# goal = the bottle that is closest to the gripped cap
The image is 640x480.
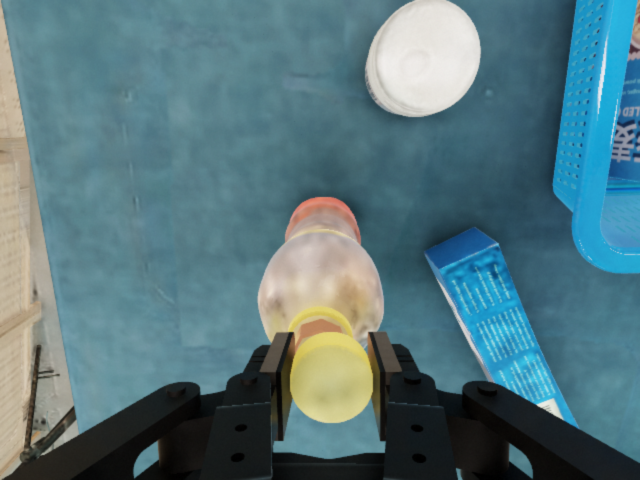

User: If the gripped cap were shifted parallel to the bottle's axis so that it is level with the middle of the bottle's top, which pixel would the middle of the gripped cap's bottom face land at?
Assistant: [330, 345]

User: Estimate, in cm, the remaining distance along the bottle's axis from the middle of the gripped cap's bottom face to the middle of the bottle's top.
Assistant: 1.5 cm

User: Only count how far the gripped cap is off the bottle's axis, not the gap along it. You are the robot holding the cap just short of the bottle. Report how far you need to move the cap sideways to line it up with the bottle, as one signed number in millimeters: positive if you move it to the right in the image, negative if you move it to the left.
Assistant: -5 mm

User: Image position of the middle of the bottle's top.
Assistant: [319, 355]

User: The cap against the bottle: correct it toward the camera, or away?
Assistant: away

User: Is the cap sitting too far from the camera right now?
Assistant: No

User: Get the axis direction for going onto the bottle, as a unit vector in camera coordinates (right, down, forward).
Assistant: [0.01, -0.28, 0.96]

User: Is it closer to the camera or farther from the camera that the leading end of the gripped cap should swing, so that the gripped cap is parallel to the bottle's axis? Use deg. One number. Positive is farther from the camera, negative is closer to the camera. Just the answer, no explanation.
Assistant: -8

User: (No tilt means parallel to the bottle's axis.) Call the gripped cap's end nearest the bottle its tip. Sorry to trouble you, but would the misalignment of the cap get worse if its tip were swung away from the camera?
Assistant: Yes

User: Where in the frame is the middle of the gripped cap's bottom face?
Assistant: [330, 367]

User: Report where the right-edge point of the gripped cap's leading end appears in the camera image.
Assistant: [369, 367]

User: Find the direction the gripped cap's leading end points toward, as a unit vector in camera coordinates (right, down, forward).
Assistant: [0.01, -0.13, 0.99]

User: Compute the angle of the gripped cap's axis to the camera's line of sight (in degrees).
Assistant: 26
